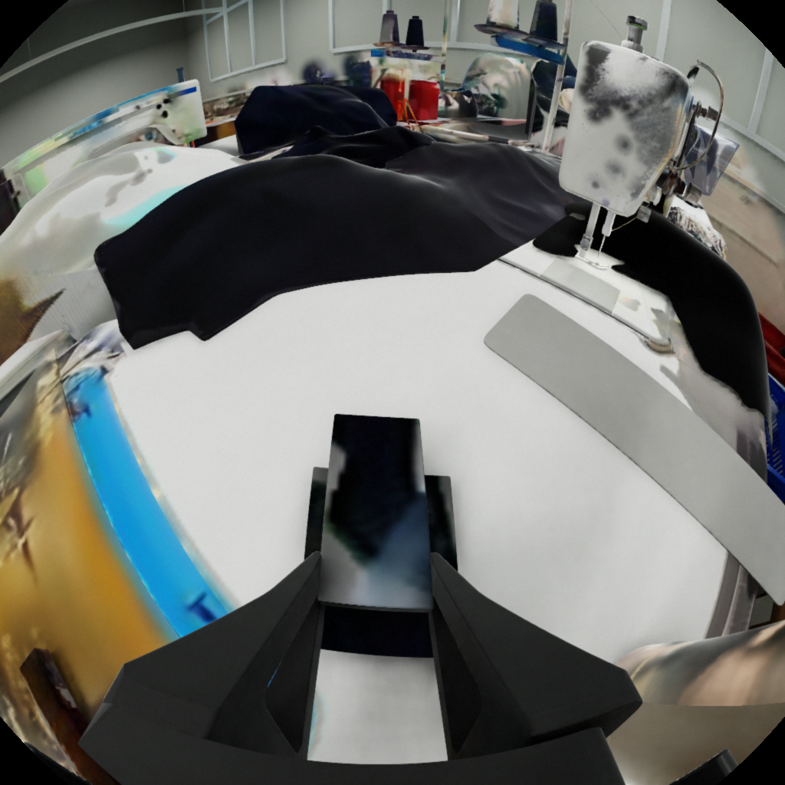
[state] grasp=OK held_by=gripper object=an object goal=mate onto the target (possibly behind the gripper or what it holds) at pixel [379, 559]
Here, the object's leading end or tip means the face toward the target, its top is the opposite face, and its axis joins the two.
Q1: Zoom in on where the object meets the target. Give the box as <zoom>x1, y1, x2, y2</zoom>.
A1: <zoom>210, 340, 590, 720</zoom>
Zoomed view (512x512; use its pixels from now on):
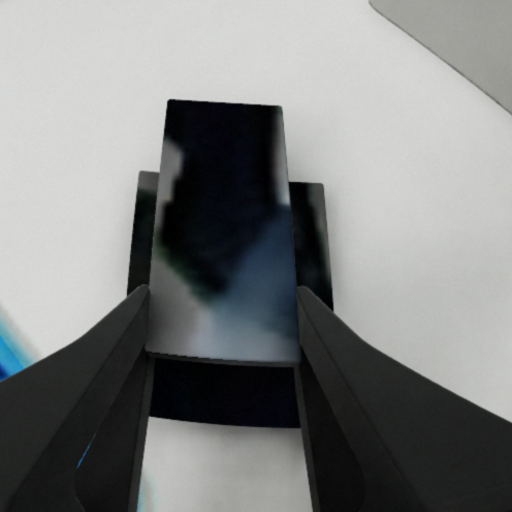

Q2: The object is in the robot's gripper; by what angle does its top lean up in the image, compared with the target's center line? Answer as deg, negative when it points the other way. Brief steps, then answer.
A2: Leading end at (223, 226)
10 mm back along its center line: (223, 209)
If it were straight, that would be at (222, 213)
The difference has a component of 3.8 px up in the image
At about 3.82 px/mm, that's 3.8 / 3.82 = 1.0 mm
Its top leans asin(1.0 / 10) = 6° that way, so its leading end points down in the image
So: 6

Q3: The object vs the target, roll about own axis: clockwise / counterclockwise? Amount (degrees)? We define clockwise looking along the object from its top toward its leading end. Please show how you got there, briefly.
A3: Across its leading end, its midline runs from (159, 225) to (288, 226)
Matched to the target, that would run from (159, 224) to (288, 227)
So it's rolled about 1° counterclockwise
So: 1° counterclockwise

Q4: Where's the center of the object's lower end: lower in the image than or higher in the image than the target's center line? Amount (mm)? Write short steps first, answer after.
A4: Leading end at (223, 226), target at (228, 295)
Gap along the axis ≈ 16.7 mm
Pushed straight on, it lands at (225, 245)
Its miss has a component of 49.9 px up in the image
Scale that way ≈ 3.32 px/mm
Offset = 49.9 / 3.32 = 15.0 mm
So: 15.0 mm higher

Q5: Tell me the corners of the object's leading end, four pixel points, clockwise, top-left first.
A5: (169, 115), (279, 115), (297, 366), (149, 366)

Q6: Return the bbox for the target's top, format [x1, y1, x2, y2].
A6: [114, 170, 338, 426]

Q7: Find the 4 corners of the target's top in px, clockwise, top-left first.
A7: (138, 170), (324, 174), (338, 426), (114, 421)

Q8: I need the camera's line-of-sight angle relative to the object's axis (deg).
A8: 25

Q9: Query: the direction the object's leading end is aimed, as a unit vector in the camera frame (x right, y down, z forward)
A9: [-0.03, 0.70, 0.72]
